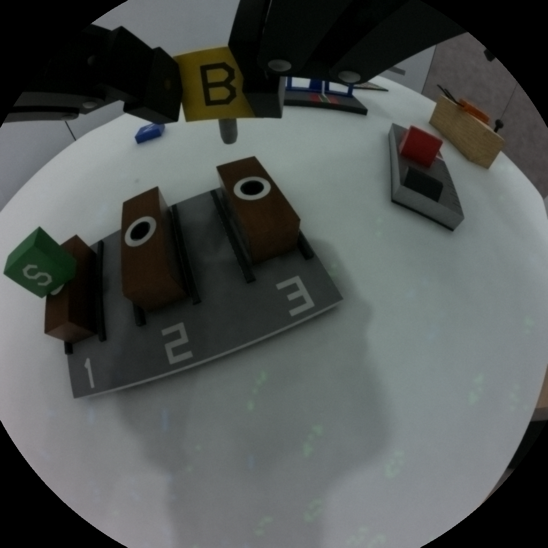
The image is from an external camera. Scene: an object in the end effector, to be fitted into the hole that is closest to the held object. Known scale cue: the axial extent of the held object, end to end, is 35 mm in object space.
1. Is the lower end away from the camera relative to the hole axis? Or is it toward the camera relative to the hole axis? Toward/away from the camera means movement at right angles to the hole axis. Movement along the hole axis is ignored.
away

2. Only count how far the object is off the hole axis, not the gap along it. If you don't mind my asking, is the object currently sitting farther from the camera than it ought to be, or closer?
farther

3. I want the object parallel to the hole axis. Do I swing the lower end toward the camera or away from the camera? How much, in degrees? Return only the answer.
away, 1°

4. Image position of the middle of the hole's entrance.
[252, 187]

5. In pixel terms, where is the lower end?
[230, 142]

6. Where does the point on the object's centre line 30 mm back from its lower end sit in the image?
[221, 61]

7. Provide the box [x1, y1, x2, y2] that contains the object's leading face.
[222, 138, 237, 145]

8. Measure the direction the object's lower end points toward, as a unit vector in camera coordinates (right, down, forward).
[-0.01, 0.47, 0.88]

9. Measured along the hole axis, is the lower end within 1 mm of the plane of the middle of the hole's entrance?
no

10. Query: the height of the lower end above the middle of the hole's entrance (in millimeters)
16.5 mm

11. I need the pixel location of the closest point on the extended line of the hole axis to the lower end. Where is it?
[248, 150]

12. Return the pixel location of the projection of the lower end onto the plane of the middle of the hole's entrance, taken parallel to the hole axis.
[235, 177]

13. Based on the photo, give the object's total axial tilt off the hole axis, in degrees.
1°
